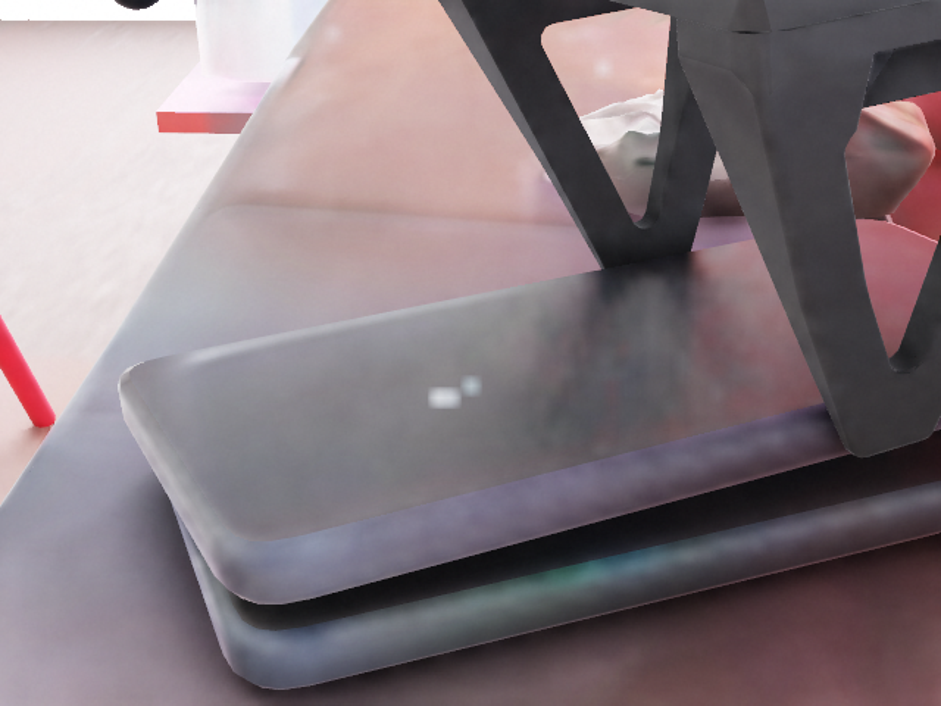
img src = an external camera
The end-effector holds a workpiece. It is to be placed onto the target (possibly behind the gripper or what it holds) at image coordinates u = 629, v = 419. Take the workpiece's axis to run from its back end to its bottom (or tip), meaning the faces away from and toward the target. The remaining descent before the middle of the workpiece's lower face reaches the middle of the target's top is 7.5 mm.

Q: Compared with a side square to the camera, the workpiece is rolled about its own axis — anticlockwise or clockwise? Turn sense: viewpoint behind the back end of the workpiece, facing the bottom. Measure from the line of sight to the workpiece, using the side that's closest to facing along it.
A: anticlockwise
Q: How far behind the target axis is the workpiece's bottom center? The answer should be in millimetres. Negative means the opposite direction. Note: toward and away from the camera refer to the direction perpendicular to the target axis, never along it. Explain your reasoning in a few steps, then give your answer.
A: Bottom at (612, 400), target at (629, 419)
Gap along the axis ≈ 7.5 mm
Pushed straight on, it lands at (611, 435)
Its miss has a component of 16.9 px toward the viewer
Scale that way ≈ 2.82 px/mm
Offset = 16.9 / 2.82 = 6.0 mm
=> -6.0
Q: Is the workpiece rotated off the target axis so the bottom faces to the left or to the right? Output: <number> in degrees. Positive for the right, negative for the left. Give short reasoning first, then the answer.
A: Bottom at (612, 400)
10 mm back along its center line: (610, 349)
If it were straight, that would be at (614, 351)
The difference has a component of 4.4 px to the left
At about 5.68 px/mm, that's 4.4 / 5.68 = 0.8 mm
Its back end leans asin(0.8 / 10) = 5° that way, so its bottom points to the right
=> 5
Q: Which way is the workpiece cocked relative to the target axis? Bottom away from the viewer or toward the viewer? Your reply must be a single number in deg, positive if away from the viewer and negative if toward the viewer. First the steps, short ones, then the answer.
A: Bottom at (612, 400)
10 mm back along its center line: (610, 349)
If it were straight, that would be at (614, 351)
The difference has a component of 2.6 px away from the viewer
At about 2.66 px/mm, that's 2.6 / 2.66 = 1.0 mm
Its back end leans asin(1.0 / 10) = 6° that way, so its bottom points toward the viewer
=> -6
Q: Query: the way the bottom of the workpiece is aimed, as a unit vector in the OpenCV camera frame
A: [0.08, 0.92, 0.38]
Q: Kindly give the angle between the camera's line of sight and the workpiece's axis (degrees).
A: 66
